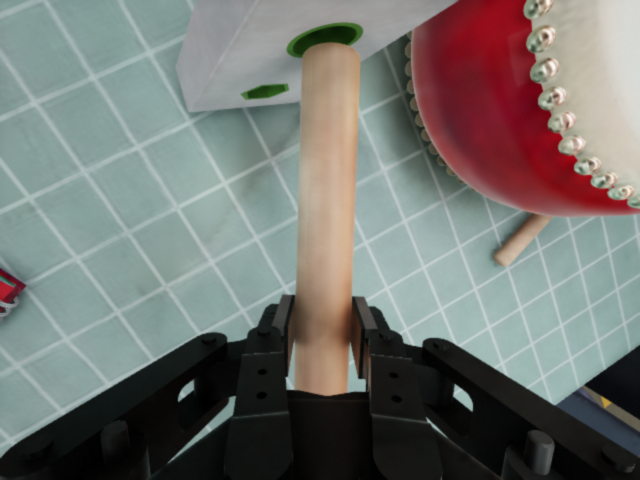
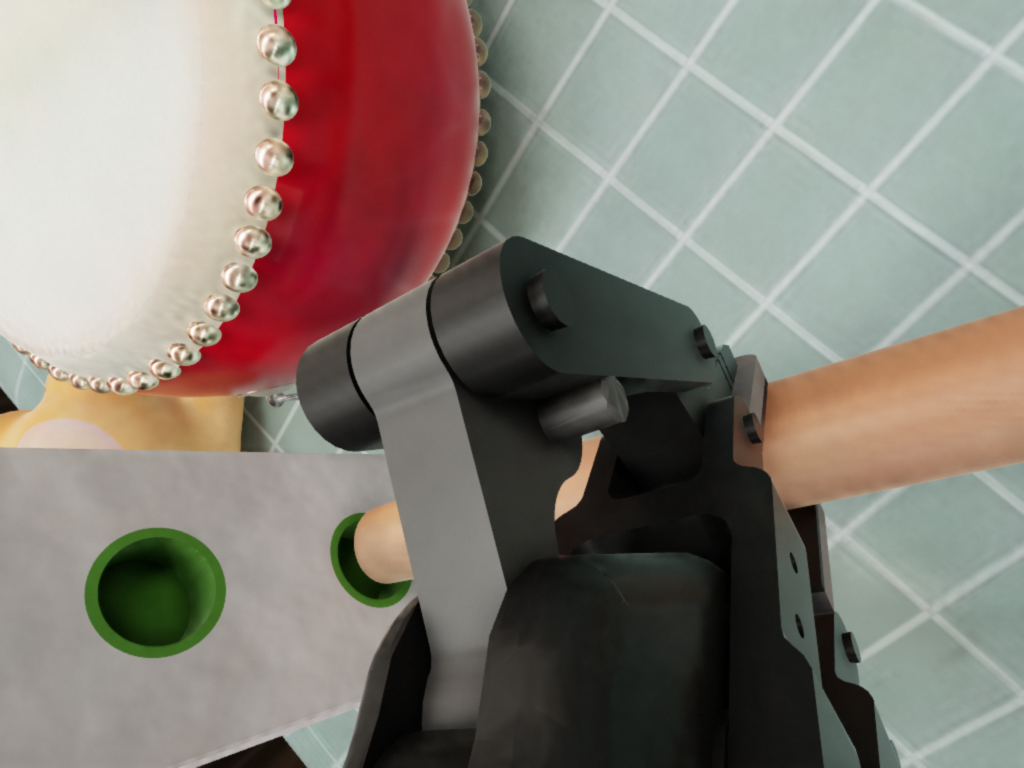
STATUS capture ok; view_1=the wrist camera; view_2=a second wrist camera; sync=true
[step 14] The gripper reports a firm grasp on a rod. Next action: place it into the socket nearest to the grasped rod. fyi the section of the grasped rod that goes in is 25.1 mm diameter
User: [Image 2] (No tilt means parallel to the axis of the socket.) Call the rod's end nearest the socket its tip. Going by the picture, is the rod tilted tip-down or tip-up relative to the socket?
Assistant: tip-up
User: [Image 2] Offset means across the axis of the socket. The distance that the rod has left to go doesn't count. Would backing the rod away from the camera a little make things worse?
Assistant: Yes
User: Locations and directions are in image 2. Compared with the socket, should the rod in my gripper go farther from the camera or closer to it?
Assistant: It should go closer to the camera.
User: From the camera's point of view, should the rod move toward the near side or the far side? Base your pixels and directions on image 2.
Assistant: Toward the near side.
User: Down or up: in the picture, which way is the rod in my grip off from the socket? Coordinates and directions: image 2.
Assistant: up
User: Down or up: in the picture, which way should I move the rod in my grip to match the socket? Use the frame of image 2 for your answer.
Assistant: down
